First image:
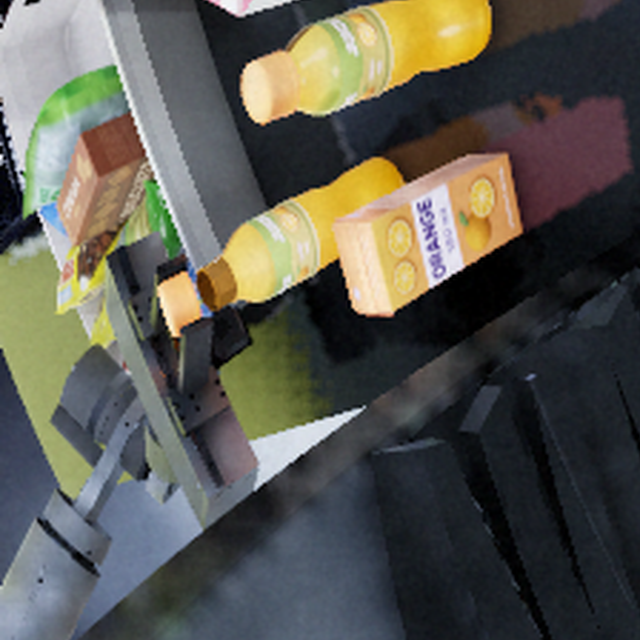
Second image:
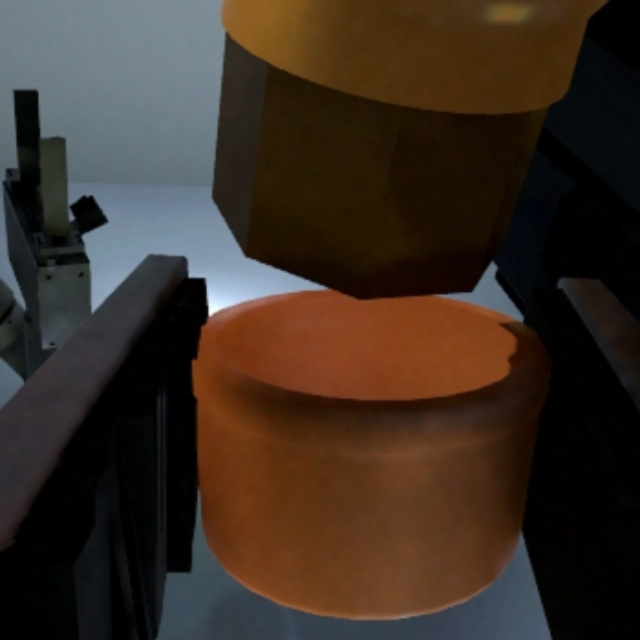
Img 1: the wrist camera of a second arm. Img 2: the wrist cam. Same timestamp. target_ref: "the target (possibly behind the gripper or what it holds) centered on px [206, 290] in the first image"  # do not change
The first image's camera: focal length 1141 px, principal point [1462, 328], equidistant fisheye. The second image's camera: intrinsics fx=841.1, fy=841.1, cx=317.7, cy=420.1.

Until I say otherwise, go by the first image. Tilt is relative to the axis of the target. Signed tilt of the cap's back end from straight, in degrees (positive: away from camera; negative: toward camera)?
+17°
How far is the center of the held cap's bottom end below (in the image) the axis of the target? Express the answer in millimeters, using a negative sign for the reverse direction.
0
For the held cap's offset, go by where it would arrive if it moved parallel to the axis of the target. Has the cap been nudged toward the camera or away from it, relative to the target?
Away from it
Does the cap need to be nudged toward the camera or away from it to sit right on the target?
Toward it
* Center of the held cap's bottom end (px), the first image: [193, 298]
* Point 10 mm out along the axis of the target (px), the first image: [194, 297]
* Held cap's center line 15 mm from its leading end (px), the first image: [172, 309]
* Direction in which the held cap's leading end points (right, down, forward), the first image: [0.26, -0.38, 0.89]
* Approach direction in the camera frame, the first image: [-0.04, -0.41, 0.91]
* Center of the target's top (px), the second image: [360, 222]
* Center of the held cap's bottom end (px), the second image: [367, 339]
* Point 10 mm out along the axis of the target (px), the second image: [339, 316]
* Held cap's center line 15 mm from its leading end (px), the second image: [360, 490]
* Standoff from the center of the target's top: 7 mm
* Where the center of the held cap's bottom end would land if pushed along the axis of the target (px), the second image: [385, 269]
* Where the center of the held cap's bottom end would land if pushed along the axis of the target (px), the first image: [201, 293]
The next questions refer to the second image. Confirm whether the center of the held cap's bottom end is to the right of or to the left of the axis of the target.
Right
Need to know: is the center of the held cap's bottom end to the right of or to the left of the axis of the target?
Right
